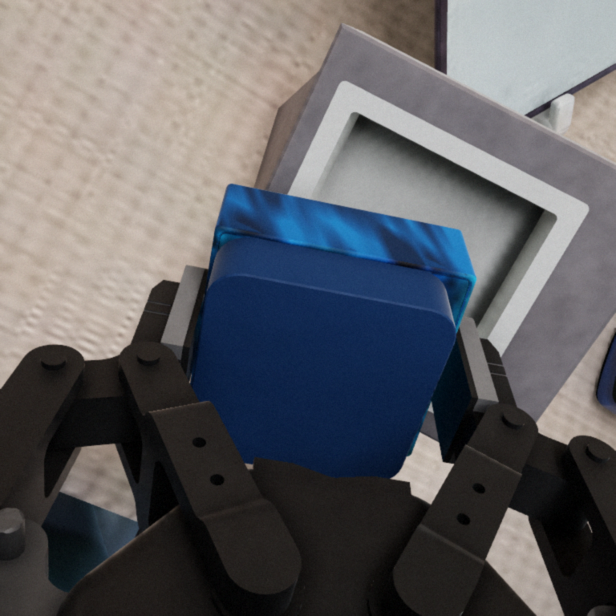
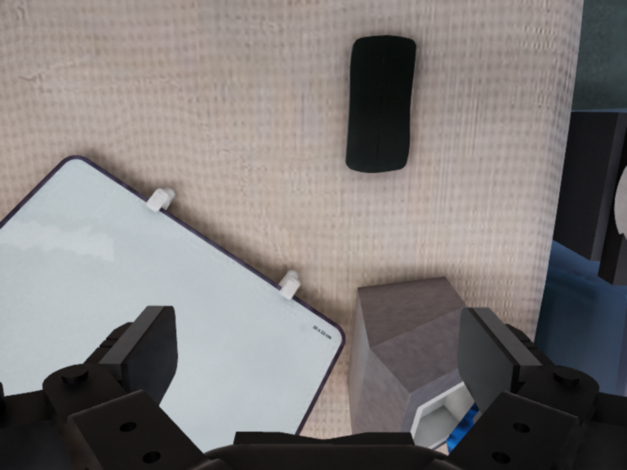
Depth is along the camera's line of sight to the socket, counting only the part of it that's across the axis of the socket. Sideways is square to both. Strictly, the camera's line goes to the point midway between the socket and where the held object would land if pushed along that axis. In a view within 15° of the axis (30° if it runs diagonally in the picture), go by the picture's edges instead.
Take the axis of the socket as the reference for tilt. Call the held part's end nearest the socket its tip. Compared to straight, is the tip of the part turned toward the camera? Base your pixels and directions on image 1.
Yes
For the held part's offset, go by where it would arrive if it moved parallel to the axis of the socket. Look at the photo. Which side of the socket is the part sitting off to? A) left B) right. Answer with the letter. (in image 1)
A
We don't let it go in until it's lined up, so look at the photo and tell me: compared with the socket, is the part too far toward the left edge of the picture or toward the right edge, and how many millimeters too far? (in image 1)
Toward the left edge, 17 mm
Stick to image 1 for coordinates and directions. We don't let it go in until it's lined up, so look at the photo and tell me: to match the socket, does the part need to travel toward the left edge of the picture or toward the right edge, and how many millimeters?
Toward the right edge, 17 mm
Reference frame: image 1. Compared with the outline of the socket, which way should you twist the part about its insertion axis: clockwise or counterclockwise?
Twist it clockwise.
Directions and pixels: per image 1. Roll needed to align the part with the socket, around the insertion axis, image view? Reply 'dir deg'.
cw 12
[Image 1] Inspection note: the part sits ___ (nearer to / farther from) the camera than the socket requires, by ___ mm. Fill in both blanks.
Farther from, 16 mm
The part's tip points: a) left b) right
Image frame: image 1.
a
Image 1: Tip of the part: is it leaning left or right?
Left.
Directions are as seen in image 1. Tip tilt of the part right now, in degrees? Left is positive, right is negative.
+15°
